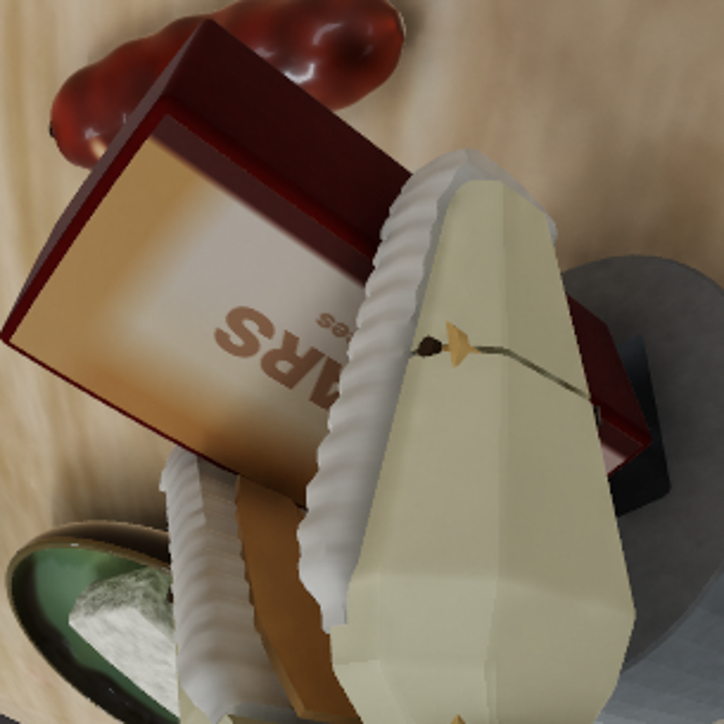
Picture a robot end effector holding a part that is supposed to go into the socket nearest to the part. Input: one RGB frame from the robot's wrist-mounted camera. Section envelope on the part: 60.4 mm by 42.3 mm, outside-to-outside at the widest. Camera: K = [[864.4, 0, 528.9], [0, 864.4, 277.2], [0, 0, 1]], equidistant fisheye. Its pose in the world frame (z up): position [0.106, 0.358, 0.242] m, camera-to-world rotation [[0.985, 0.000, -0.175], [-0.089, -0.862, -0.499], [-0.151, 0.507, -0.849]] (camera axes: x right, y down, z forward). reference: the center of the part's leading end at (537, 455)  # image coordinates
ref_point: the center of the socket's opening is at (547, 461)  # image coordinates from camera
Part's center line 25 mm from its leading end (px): (461, 409)
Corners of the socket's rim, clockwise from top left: (452, 436), (641, 331), (672, 493), (454, 585)
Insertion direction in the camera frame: [0.64, 0.51, 0.57]
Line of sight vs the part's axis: 53°
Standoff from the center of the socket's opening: 3 mm
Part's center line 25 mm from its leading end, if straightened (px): (465, 412)
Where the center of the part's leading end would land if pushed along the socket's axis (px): (546, 461)

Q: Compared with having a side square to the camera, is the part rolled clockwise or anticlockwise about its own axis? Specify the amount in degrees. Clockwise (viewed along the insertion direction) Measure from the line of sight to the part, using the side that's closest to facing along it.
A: 31° clockwise

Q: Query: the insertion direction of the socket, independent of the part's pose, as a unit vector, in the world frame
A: [0.53, -0.78, -0.33]

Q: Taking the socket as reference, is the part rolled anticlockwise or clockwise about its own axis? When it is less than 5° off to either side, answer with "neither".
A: Anticlockwise

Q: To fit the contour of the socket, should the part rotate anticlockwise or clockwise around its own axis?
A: Clockwise

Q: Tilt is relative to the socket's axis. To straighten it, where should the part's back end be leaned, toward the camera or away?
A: It should be leaned toward the camera.

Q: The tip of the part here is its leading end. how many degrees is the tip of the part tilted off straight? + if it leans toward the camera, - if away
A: +5°

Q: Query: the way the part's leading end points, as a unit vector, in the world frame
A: [0.59, -0.76, -0.26]
